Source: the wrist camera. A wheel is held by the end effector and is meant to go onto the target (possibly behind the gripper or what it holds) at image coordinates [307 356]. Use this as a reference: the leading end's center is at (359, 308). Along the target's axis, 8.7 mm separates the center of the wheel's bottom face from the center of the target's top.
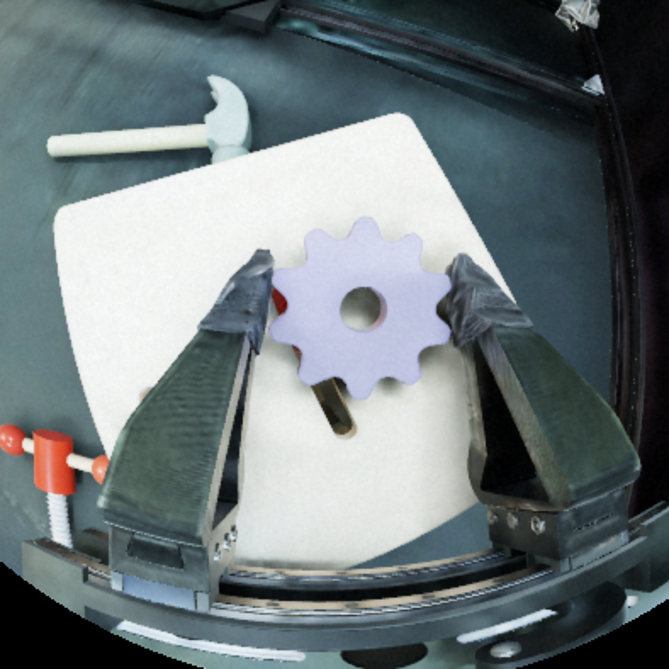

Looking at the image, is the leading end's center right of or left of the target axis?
right
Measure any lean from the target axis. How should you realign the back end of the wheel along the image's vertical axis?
Tilt it up
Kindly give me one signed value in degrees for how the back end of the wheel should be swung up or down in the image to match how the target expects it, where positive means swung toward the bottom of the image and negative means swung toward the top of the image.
-12°
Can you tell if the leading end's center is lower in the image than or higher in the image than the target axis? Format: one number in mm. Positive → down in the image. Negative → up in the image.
-15.3
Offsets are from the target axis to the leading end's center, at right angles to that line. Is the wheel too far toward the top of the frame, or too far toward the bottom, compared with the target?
Too far toward the top
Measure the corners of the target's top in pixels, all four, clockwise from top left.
(50, 207), (406, 108), (580, 424), (190, 608)
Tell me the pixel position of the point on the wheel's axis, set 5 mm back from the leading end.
(362, 309)
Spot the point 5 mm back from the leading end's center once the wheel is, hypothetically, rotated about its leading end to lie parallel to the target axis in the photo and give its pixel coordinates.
(362, 305)
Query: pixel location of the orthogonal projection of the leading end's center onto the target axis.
(309, 356)
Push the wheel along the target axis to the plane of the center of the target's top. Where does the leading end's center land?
(354, 311)
